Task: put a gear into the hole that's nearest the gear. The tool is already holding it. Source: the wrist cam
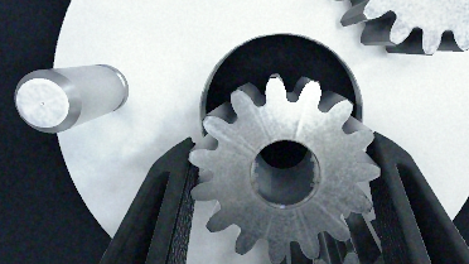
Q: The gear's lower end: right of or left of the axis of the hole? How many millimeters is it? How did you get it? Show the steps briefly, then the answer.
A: Leading end at (283, 144), hole at (282, 116)
Gap along the axis ≈ 4.4 mm
Pushed straight in, it lands at (282, 140)
Its miss has a component of 0.5 px right
Scale that way ≈ 3.21 px/mm
Offset = 0.5 / 3.21 = 0.2 mm
Final answer: right, 0.2 mm
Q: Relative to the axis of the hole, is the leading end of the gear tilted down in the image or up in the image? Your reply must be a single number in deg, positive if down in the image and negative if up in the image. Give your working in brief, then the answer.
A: Leading end at (283, 144)
20 mm back along its center line: (284, 165)
If it were straight, that would be at (284, 170)
The difference has a component of 5.0 px up in the image
At about 4.0 px/mm, that's 5.0 / 4.0 = 1.2 mm
Its rear end leans asin(1.2 / 20) = 3° that way, so its leading end points down in the image
Final answer: +3
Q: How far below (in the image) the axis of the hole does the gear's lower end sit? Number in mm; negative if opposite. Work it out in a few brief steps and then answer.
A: Leading end at (283, 144), hole at (282, 116)
Gap along the axis ≈ 4.4 mm
Pushed straight in, it lands at (282, 140)
Its miss has a component of 23.4 px down in the image
Scale that way ≈ 3.12 px/mm
Offset = 23.4 / 3.12 = 7.5 mm
Final answer: +7.5
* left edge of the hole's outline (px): (199, 117)
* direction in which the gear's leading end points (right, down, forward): [-0.04, -0.12, 0.99]
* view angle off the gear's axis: 14 degrees
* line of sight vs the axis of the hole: 13 degrees
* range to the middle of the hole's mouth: 9.8 cm
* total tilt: 4 degrees
